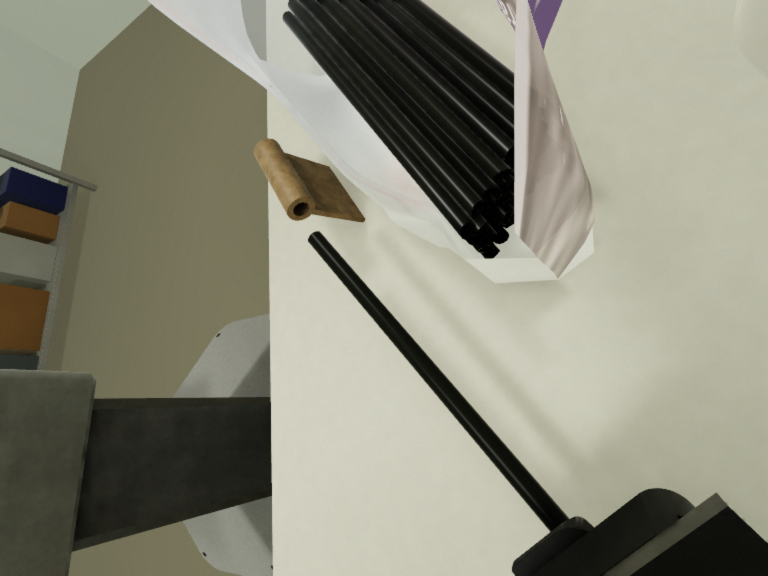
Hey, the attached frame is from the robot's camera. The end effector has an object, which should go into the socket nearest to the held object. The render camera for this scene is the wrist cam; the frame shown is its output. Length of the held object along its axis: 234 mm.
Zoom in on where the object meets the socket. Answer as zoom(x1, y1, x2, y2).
zoom(250, 180, 350, 280)
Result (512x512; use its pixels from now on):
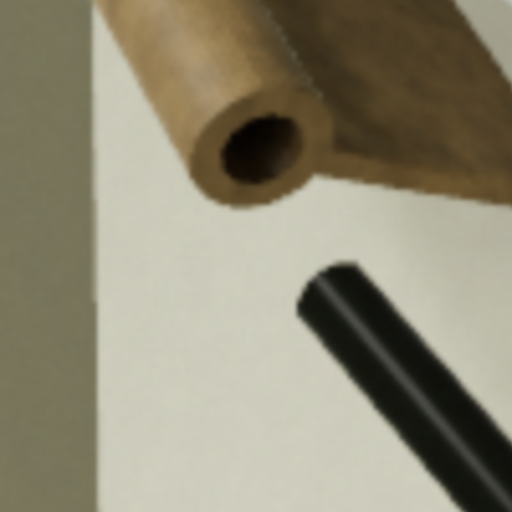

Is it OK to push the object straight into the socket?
No. Swing the object's back end 8° left and 2° to the near side, pivoting on its leading end. Move the object 0.1 cm right and 0.1 cm to the far side. Then guide it straight in.

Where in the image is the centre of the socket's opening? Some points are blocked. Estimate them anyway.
[263, 149]

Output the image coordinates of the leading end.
[331, 293]

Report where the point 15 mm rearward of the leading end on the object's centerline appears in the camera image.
[407, 382]

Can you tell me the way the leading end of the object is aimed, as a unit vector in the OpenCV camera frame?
[-0.60, -0.67, 0.44]

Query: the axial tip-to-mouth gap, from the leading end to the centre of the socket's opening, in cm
2.4

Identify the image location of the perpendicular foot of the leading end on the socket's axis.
[346, 292]

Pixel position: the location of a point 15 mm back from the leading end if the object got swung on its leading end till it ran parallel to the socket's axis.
[387, 390]

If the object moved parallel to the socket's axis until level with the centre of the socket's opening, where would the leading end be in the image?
[248, 150]
